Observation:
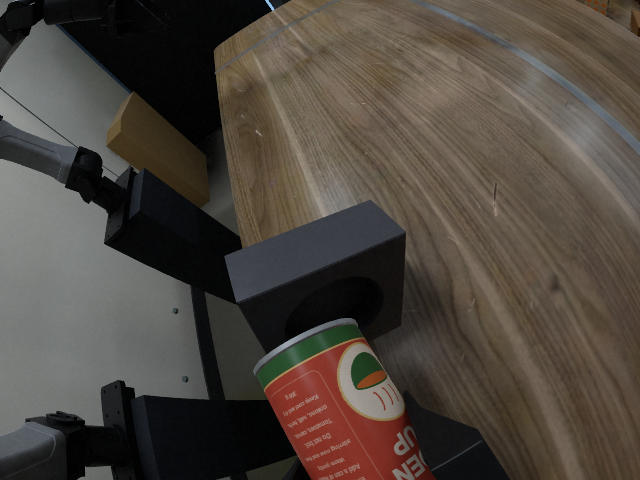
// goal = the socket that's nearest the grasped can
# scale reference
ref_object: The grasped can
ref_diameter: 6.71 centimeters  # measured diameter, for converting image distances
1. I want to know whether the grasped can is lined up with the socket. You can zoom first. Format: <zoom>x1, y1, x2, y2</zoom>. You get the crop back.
<zoom>140, 140, 480, 480</zoom>
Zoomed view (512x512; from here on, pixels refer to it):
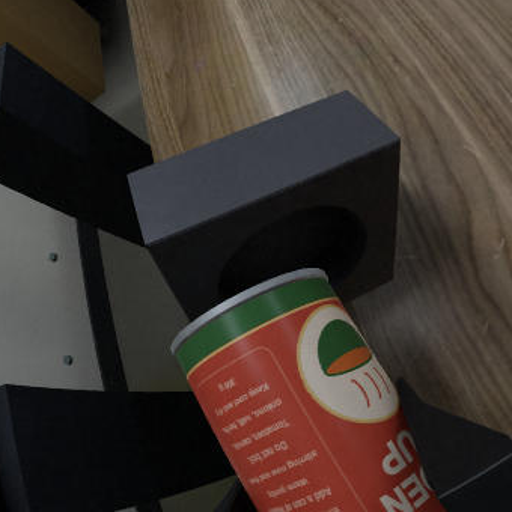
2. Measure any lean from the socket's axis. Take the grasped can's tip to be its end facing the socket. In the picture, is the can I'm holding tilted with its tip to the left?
Yes
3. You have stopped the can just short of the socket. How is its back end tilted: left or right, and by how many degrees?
Right, 2°
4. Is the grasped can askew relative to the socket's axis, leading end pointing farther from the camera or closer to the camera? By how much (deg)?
18° closer
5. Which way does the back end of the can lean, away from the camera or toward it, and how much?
Away from the camera, 18 degrees.
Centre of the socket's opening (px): (296, 269)
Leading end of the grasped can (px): (249, 315)
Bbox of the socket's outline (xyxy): [217, 205, 367, 320]
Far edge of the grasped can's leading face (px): (261, 328)
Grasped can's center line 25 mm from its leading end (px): (280, 370)
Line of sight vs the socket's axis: 56°
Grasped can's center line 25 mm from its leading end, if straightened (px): (274, 367)
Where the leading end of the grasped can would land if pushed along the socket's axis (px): (239, 291)
